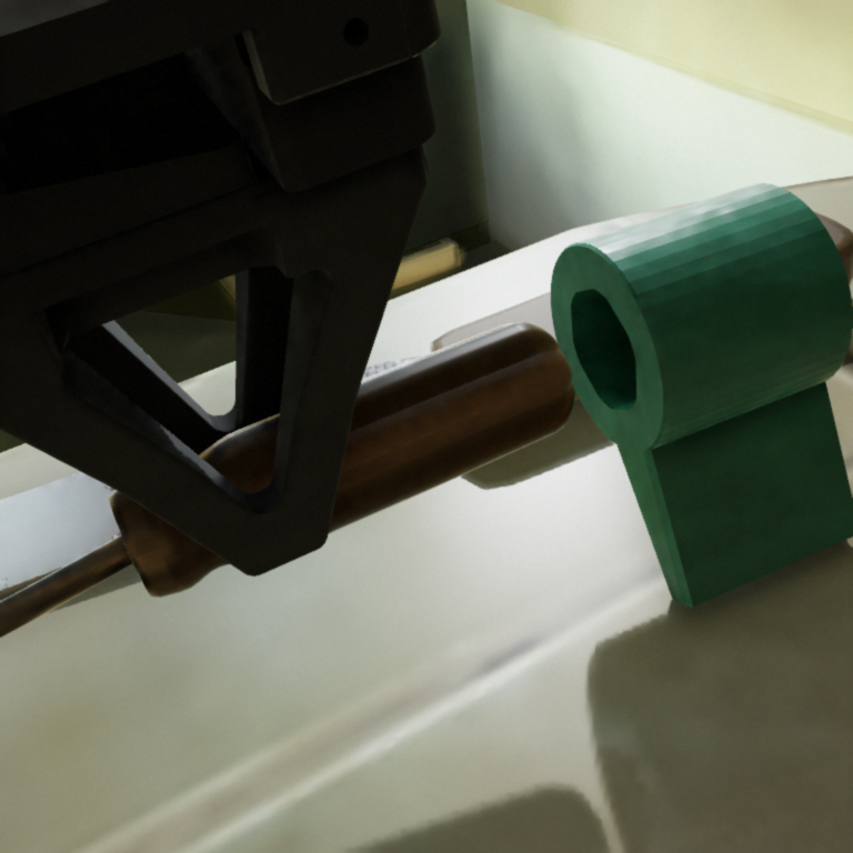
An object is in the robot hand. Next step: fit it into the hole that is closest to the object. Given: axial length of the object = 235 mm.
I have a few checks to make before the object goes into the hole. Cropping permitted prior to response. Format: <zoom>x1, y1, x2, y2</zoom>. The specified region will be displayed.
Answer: <zoom>300, 170, 720, 590</zoom>
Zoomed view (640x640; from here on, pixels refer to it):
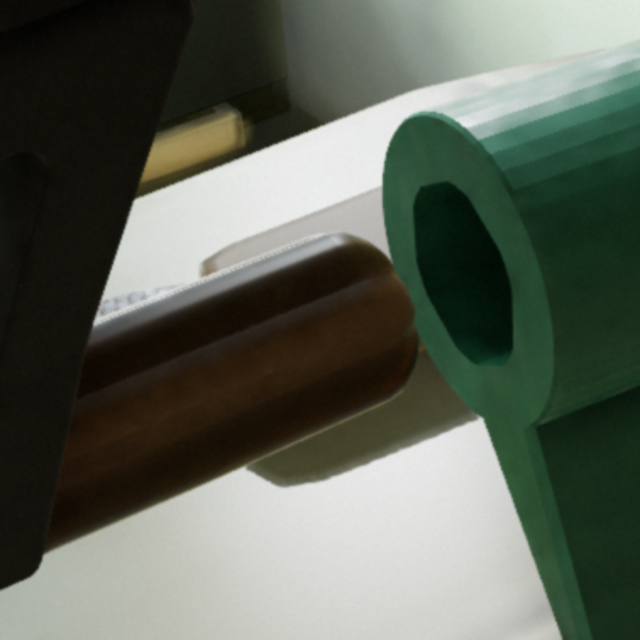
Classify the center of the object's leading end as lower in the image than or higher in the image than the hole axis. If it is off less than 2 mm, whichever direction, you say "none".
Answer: none
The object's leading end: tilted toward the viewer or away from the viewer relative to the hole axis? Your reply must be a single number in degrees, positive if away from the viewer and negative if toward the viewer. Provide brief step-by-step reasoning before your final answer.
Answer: If it were straight, the object would be seen about 68° from end-on
It's seen about 71° from end-on
Its rear end leans 71 - 68 = 3° away from the viewer, so its leading end points toward the viewer
Final answer: -3
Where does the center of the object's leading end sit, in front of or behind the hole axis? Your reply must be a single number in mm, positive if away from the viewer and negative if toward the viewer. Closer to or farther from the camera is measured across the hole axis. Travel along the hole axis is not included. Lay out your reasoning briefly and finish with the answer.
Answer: Leading end at (399,293), hole at (461,275)
Gap along the axis ≈ 10.5 mm
Pushed straight in, it lands at (474,266)
Its miss has a component of 15.3 px toward the viewer
Scale that way ≈ 3.41 px/mm
Offset = 15.3 / 3.41 = 4.5 mm
Final answer: -4.5
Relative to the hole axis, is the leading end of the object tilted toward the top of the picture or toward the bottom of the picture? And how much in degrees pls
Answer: 5 deg up
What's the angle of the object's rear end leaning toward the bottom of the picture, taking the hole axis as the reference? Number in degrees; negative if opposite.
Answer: 5
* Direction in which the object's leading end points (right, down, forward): [0.89, -0.41, 0.19]
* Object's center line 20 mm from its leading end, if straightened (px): (250,346)
